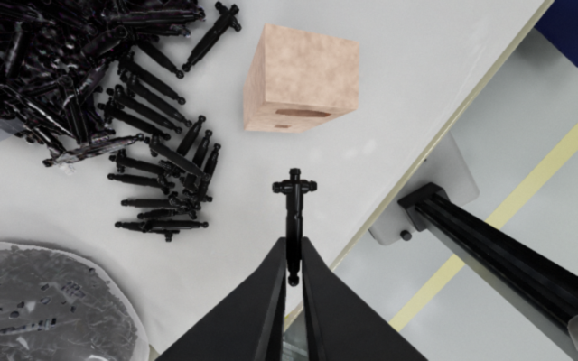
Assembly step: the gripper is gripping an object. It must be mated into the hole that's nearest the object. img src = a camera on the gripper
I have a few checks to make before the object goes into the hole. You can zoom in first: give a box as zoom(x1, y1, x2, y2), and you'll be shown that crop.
zoom(160, 10, 480, 330)
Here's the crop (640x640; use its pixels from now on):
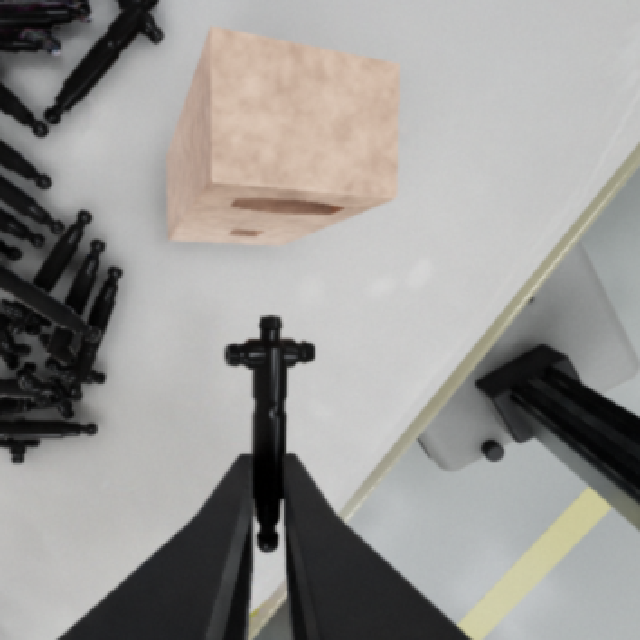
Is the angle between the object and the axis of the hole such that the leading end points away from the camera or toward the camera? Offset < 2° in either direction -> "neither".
Toward
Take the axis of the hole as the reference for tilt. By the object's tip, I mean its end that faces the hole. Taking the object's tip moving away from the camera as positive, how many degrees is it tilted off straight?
-4°
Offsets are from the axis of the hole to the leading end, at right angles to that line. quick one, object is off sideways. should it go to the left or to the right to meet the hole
to the right
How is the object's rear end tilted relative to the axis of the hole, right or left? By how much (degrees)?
Left, 1°
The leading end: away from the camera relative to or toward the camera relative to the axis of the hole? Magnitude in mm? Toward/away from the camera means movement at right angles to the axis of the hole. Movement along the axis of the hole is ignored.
Toward, 0.6 mm
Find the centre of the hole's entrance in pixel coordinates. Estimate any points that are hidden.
x=287, y=207
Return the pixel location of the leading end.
x=270, y=316
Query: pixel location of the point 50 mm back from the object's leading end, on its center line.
x=267, y=518
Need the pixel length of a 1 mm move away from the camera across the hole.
1.0
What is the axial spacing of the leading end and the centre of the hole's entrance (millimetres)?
25.2 mm
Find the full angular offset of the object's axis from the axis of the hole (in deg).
4°
